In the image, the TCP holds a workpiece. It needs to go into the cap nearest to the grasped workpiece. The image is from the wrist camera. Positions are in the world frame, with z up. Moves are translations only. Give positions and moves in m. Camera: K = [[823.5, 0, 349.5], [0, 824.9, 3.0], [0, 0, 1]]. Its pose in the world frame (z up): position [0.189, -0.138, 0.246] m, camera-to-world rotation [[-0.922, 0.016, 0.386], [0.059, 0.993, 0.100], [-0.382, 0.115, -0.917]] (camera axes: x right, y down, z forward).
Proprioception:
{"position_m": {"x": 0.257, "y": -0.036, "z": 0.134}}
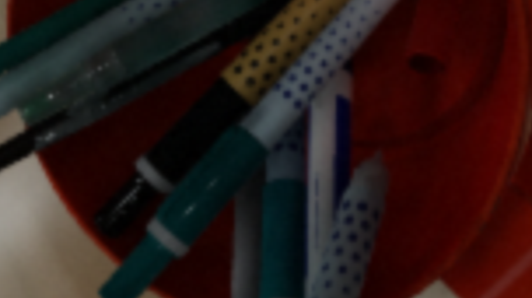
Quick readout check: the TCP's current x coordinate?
0.257
